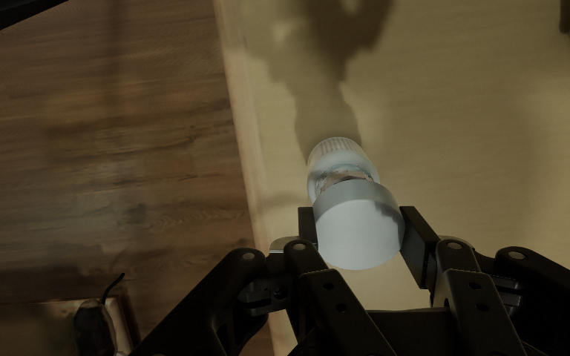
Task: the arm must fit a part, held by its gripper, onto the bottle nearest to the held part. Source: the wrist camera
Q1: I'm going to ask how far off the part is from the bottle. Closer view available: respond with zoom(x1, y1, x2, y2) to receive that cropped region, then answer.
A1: zoom(290, 90, 460, 260)
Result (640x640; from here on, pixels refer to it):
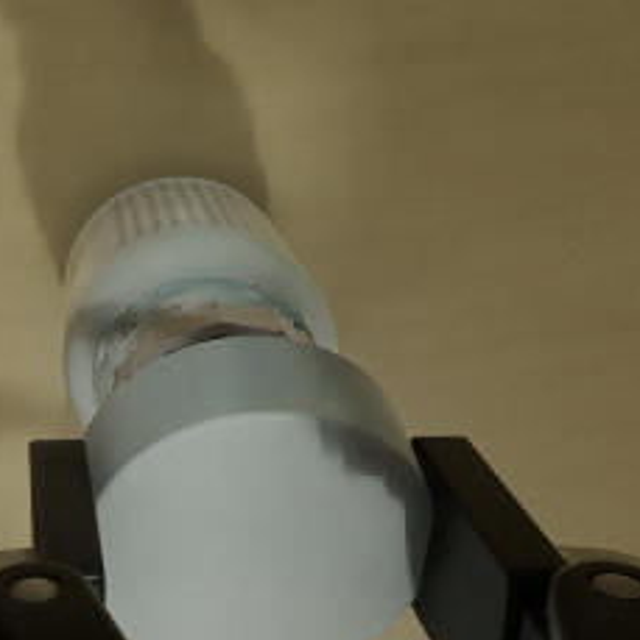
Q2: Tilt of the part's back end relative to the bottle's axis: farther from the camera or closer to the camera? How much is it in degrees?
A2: Farther, 15°
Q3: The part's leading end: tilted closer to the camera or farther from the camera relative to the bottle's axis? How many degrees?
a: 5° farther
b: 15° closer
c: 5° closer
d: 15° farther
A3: b
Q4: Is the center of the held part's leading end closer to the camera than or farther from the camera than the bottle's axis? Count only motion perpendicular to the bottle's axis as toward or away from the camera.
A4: Closer
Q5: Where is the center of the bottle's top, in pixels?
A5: (227, 435)
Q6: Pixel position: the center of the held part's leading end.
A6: (239, 472)
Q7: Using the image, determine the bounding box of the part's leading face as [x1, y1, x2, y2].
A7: [75, 334, 405, 592]
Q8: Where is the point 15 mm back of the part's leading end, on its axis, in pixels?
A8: (255, 546)
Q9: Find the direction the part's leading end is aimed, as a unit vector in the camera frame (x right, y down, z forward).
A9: [0.04, -0.53, 0.85]
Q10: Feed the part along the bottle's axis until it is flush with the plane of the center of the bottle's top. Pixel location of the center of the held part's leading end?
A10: (215, 397)
